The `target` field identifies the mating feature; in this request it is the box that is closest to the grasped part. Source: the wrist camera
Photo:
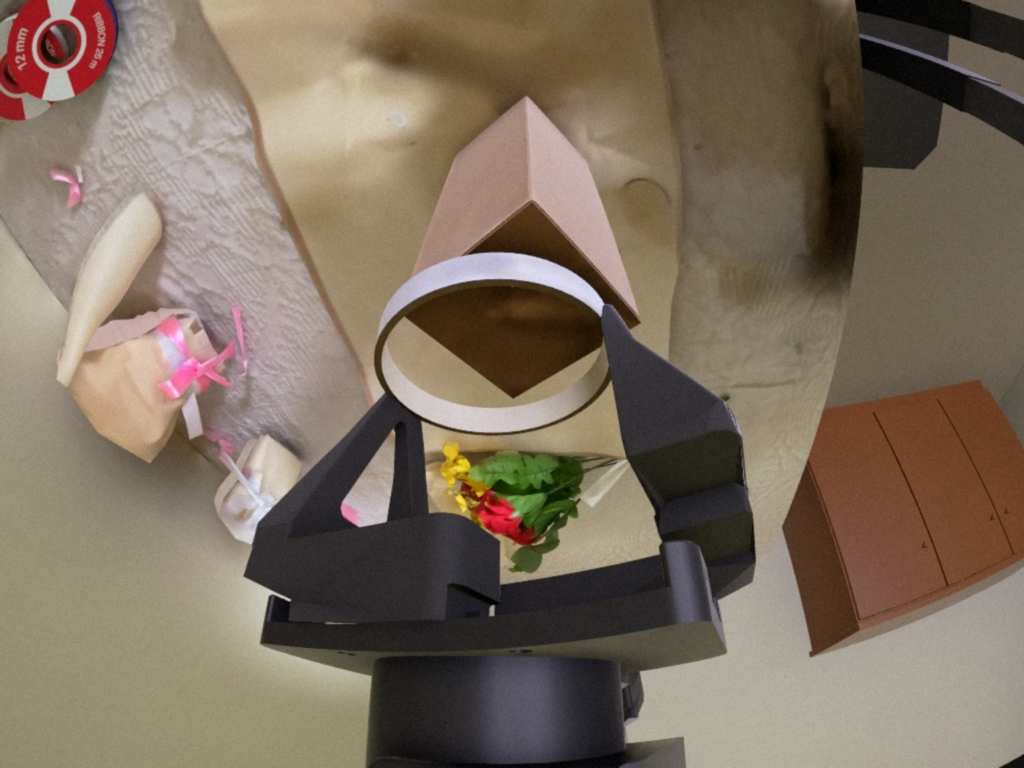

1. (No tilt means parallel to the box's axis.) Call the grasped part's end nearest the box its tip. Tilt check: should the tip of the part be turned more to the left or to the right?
right
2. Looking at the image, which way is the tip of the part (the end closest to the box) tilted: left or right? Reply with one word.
left
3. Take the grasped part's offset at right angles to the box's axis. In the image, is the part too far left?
Yes
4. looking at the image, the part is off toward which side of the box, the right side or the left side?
the left side
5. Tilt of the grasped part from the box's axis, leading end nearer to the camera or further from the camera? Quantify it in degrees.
nearer, 6.4°
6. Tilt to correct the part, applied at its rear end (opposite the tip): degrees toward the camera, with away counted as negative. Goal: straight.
6.4°
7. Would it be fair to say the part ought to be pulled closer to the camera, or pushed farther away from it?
pulled
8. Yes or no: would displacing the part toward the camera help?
Yes
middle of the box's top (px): (521, 316)
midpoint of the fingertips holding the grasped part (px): (500, 358)
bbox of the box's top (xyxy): [397, 200, 642, 399]
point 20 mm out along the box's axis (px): (521, 354)
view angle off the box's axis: 38.0°
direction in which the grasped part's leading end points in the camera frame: [-0.04, -0.80, 0.60]
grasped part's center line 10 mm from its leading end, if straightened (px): (493, 366)
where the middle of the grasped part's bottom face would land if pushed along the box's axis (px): (496, 329)
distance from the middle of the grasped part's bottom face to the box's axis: 10.9 mm
